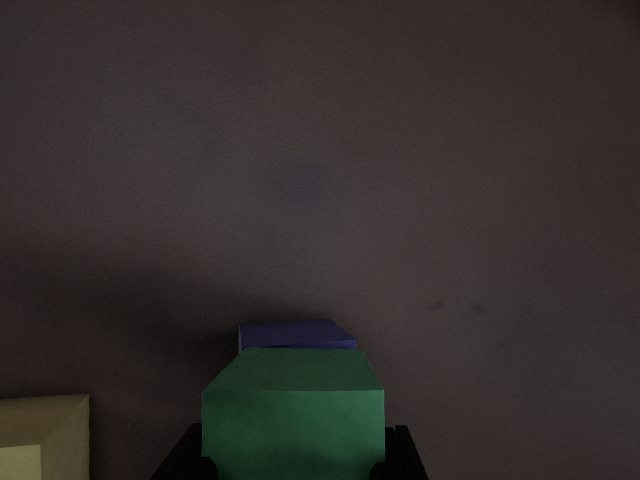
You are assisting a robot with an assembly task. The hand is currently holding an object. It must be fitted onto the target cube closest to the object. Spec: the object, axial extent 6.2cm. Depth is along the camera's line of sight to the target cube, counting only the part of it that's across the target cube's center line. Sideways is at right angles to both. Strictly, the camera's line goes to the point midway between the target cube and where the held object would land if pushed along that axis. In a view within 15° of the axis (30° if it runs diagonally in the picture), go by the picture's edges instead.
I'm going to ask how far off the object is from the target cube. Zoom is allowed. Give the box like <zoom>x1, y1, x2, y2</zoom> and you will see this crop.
<zoom>180, 270, 390, 480</zoom>
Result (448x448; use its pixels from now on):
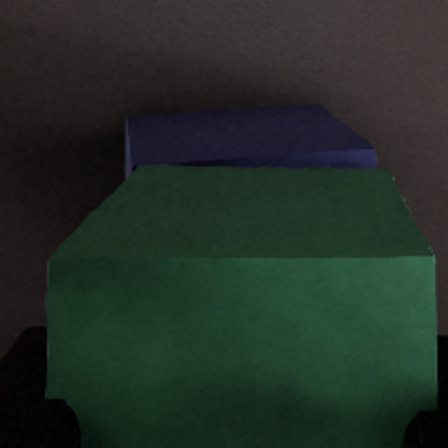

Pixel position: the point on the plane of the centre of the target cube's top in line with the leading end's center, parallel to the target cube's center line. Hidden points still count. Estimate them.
(256, 280)

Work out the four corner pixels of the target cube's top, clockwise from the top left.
(129, 162), (378, 147), (380, 395), (130, 427)

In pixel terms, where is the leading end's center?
(263, 296)

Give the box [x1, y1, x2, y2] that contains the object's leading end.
[135, 163, 391, 431]

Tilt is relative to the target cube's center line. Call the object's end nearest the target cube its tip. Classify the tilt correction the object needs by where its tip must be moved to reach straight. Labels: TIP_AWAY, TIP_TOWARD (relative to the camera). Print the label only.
TIP_TOWARD

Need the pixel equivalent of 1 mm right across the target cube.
4.4

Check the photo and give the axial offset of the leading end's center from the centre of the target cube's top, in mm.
9.2 mm

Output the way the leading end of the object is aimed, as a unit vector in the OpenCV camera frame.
[0.01, 0.04, 1.00]

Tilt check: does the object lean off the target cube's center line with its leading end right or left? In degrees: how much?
Right, 12°

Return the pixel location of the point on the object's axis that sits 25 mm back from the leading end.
(256, 347)

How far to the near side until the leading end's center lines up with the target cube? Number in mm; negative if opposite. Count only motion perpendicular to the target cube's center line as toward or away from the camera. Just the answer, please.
-0.7

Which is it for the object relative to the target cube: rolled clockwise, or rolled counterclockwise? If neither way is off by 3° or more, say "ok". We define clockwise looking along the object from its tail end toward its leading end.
ok

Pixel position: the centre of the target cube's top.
(258, 282)
